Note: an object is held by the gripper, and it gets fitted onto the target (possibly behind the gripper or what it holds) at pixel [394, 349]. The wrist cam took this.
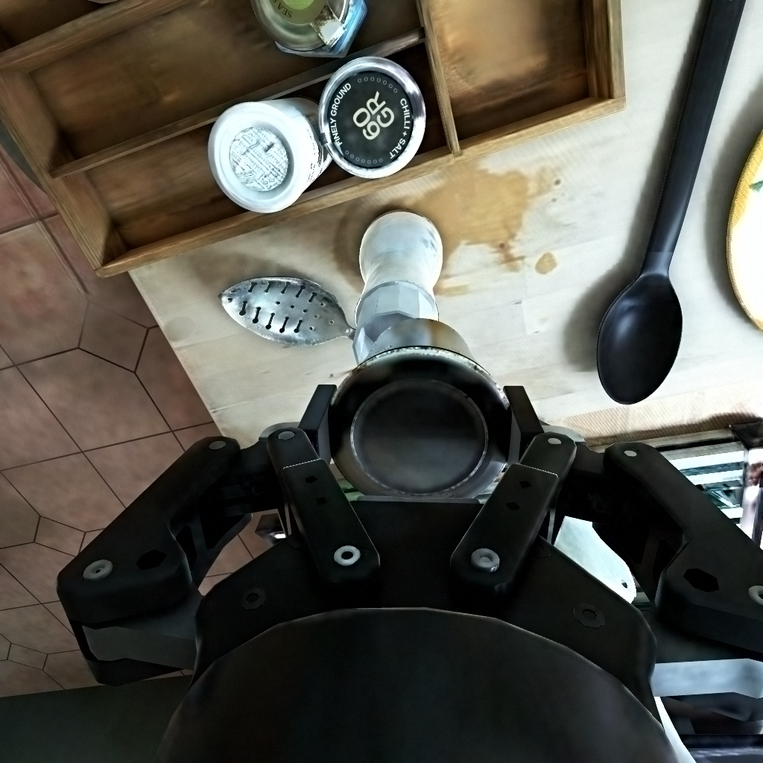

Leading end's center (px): (419, 368)
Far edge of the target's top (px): (394, 385)
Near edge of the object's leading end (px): (421, 317)
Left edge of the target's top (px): (352, 349)
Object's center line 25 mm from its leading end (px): (419, 392)
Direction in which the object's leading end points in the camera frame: [0.08, -0.42, 0.90]
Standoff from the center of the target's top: 21.4 mm
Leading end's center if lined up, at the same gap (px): (393, 371)
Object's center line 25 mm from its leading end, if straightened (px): (420, 398)
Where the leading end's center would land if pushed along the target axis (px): (419, 346)

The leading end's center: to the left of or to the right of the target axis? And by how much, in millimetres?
12.0 mm right

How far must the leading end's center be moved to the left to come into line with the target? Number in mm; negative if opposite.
+12.0

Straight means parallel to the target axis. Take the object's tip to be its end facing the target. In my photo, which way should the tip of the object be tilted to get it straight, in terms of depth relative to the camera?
Toward the camera

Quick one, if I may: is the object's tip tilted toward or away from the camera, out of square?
Away

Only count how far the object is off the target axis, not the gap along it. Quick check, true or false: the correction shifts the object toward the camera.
False

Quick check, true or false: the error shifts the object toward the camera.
True

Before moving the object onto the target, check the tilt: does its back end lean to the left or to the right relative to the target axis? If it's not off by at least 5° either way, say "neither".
neither
